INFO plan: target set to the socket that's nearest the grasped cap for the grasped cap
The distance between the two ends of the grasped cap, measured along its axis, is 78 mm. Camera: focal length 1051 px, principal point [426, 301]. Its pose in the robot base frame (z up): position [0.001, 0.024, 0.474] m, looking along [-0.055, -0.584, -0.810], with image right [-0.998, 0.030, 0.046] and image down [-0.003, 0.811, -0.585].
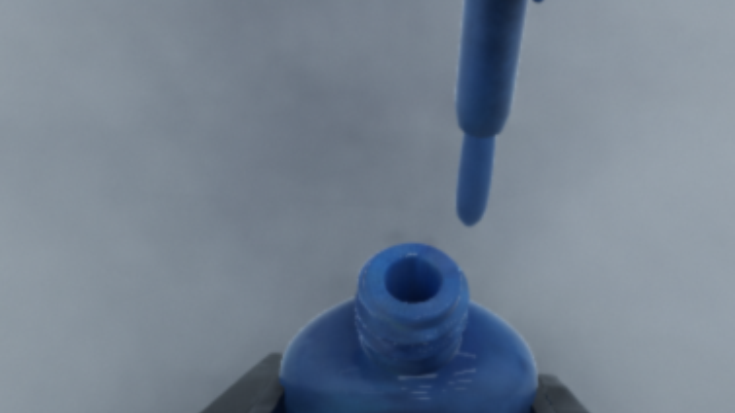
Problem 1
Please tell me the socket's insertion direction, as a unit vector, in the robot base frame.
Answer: [0.00, 0.00, -1.00]
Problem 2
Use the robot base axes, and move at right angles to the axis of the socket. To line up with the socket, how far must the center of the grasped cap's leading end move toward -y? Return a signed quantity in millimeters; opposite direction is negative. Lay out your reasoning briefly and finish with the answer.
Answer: Move to the right ≈ -5.2 mm, along [-0.99, 0.11, 0.00]
Move further from the camera ≈ 4.8 mm, along [-0.11, -0.99, 0.00]
y: -5.2 × 0.11 + 4.8 × -0.99 = -5.3 mm
So: 5.3
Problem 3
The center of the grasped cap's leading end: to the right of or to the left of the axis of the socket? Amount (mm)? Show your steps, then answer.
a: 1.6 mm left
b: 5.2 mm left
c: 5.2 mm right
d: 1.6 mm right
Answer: Bottom at [469, 221], socket at [412, 279]
Gap along the axis ≈ 16.1 mm
Pushed straight in, it lands at [457, 318]
Its miss has a component of 47.9 px to the right
Scale that way ≈ 9.26 px/mm
Offset = 47.9 / 9.26 = 5.2 mm
So: c
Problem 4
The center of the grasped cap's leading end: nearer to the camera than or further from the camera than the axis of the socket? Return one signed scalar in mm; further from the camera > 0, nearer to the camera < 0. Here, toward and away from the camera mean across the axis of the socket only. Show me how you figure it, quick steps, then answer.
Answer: Bottom at [469, 221], socket at [412, 279]
Gap along the axis ≈ 16.1 mm
Pushed straight in, it lands at [457, 318]
Its miss has a component of 35.6 px nearer to the camera
Scale that way ≈ 7.47 px/mm
Offset = 35.6 / 7.47 = 4.8 mm
So: -4.8
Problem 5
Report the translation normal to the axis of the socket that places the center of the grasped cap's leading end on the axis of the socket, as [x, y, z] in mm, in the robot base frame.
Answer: [4.6, -5.3, 0.0]
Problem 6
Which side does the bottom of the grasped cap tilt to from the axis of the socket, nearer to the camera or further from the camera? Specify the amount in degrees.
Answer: further, 1 degree
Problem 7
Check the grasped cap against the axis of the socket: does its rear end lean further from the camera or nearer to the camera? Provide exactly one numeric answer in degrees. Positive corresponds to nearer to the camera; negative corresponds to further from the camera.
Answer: 1
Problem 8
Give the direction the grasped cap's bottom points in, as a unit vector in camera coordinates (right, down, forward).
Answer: [-0.04, 0.57, 0.82]
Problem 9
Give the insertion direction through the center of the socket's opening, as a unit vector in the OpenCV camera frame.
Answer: [-0.05, 0.58, 0.81]
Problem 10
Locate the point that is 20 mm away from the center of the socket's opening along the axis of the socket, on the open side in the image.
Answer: [420, 150]
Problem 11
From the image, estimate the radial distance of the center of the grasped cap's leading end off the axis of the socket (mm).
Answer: 7.0 mm
